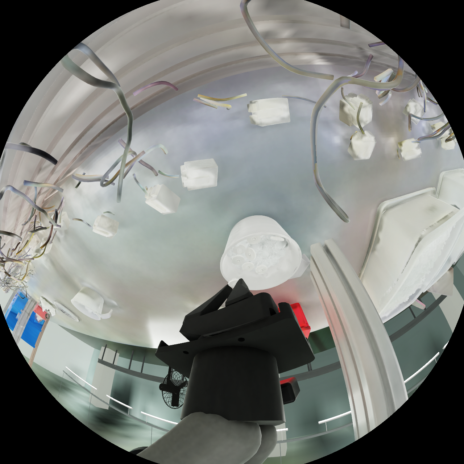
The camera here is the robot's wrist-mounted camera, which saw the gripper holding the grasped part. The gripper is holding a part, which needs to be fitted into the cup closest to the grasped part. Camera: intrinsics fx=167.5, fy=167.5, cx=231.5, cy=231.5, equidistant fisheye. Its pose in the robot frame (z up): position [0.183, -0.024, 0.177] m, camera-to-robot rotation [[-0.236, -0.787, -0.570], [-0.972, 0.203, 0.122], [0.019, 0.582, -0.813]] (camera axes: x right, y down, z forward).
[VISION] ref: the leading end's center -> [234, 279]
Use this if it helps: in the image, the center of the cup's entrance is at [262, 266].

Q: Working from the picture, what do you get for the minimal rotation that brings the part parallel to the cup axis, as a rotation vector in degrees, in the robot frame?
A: [-8, 7, 0]

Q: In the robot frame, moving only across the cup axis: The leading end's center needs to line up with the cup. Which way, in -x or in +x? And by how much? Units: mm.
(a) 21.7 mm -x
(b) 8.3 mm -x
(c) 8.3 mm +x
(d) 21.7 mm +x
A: c

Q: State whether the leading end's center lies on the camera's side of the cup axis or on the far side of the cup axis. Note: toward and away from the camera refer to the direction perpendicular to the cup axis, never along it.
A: Far side

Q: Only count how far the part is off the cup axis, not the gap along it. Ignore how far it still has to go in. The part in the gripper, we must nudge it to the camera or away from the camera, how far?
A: To the camera, 11.7 mm.

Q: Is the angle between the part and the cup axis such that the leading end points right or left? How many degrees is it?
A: Unclear from this view: probably between 30° left and 5° right. I'd look again from closer, or from another side.

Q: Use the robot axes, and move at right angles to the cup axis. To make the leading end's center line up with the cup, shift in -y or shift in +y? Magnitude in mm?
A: 34.0 mm -y

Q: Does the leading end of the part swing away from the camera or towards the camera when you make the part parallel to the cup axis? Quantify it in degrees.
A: Can't tell exactly from this view: somewhere between 39° towards and 13° away. A closer look or another angle would help.

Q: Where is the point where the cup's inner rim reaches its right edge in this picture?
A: [299, 261]

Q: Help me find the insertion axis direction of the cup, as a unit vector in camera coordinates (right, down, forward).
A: [-0.02, -0.58, 0.81]

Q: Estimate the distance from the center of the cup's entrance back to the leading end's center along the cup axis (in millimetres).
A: 3.6

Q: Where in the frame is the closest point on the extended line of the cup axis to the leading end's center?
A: [262, 269]

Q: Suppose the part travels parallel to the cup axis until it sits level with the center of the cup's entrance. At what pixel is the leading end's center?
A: [234, 276]
